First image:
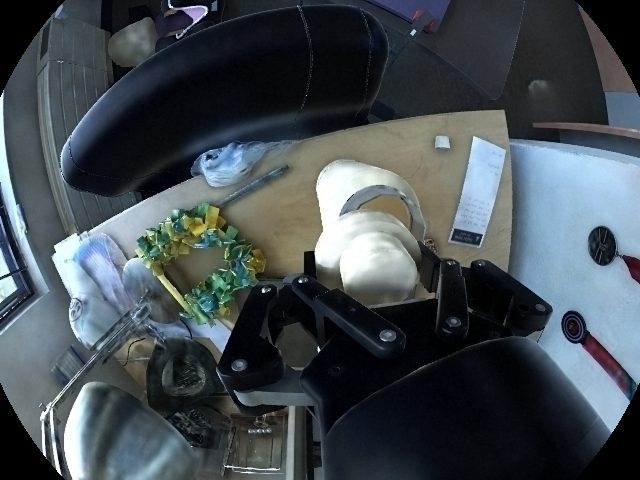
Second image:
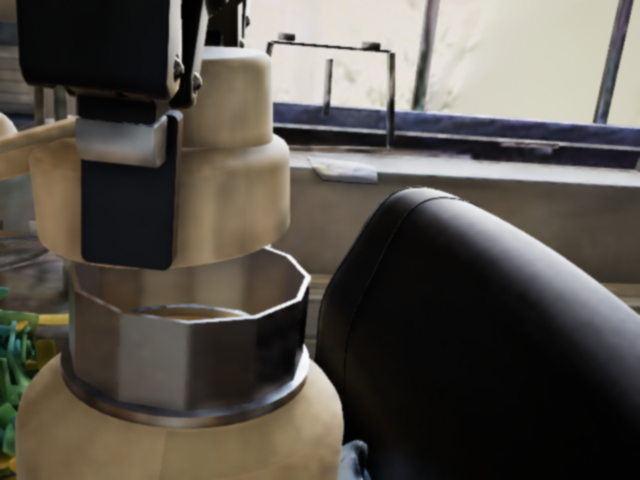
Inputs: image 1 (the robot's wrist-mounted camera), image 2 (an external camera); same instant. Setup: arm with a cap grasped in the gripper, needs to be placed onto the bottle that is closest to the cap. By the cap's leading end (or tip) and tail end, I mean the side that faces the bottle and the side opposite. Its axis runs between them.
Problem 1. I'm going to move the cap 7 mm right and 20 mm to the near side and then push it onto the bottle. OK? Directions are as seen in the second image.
Not yet. Tilt the cap's tail end 5° right, pivoting on its leading end. Then make that move, and push it straight on.
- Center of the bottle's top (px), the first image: (387, 236)
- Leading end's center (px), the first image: (363, 255)
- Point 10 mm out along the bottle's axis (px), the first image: (391, 241)
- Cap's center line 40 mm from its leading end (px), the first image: (377, 289)
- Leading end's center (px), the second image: (167, 226)
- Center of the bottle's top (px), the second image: (192, 271)
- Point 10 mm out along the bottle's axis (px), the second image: (193, 236)
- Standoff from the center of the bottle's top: 6 mm
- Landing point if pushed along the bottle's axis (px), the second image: (166, 244)
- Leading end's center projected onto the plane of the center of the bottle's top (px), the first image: (362, 251)
